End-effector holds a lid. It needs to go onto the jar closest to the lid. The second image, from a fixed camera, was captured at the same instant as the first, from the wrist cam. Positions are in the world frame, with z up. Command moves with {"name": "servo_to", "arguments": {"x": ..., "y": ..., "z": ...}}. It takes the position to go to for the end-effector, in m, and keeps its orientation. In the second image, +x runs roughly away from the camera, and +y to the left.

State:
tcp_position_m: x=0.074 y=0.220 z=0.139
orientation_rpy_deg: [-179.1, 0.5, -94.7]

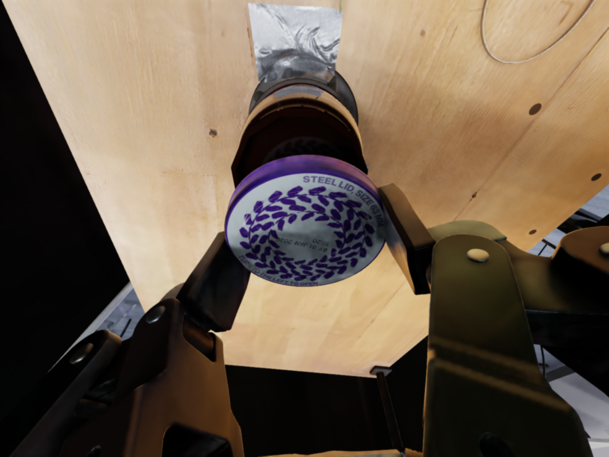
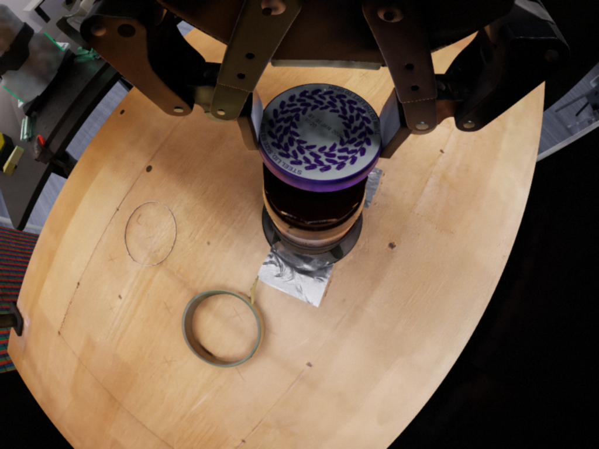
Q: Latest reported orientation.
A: [-179.1, 0.5, -94.7]
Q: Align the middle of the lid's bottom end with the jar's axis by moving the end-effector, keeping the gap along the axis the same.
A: {"name": "servo_to", "arguments": {"x": 0.059, "y": 0.223, "z": 0.139}}
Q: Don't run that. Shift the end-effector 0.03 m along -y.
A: {"name": "servo_to", "arguments": {"x": 0.074, "y": 0.190, "z": 0.139}}
